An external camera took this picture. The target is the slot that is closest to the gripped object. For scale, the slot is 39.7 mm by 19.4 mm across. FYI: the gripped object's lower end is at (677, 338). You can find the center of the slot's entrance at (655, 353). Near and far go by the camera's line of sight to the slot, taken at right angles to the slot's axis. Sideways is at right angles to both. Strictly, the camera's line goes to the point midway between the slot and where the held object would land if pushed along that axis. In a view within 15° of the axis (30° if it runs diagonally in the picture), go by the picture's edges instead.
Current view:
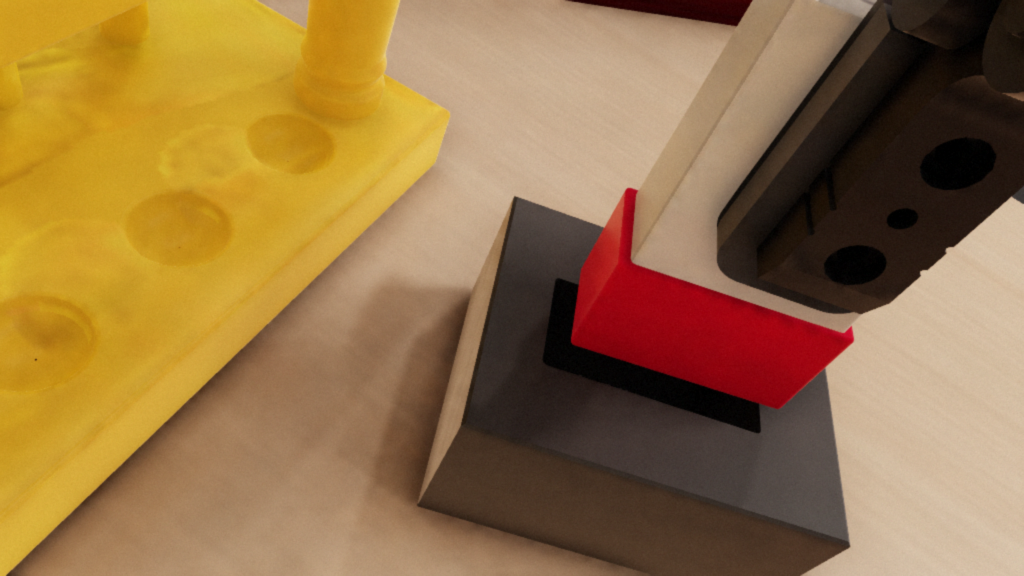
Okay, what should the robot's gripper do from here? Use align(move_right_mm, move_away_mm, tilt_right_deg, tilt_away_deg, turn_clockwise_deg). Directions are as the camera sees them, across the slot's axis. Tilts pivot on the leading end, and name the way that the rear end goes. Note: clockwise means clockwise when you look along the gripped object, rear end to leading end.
align(-1.2, -2.5, 1, 1, 0)

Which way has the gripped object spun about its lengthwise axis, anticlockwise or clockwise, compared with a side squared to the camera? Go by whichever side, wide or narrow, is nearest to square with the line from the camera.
Anticlockwise

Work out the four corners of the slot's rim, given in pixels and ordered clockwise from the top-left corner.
(555, 276), (755, 345), (761, 434), (541, 363)

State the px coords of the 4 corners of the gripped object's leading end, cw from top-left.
(580, 268), (773, 331), (779, 411), (569, 345)

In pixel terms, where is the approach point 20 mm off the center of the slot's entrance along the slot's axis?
(712, 284)

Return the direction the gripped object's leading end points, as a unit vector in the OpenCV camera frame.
[-0.28, 0.60, 0.75]

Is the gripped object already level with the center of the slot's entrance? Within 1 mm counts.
No

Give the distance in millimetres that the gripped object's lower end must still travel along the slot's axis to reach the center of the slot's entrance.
4 mm

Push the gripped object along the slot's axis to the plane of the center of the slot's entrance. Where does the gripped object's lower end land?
(667, 350)
